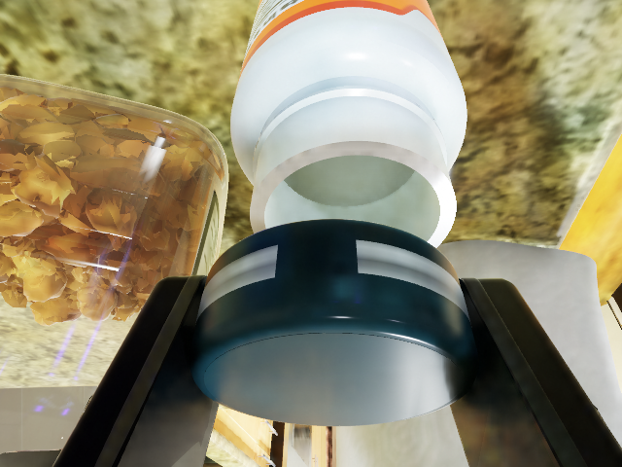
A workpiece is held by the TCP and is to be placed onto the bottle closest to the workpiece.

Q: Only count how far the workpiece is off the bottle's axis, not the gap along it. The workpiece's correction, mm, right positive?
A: 4 mm
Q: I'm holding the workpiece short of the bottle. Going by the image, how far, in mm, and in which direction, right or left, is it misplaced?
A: 4 mm, left
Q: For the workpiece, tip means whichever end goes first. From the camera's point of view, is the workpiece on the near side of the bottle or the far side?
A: The far side.
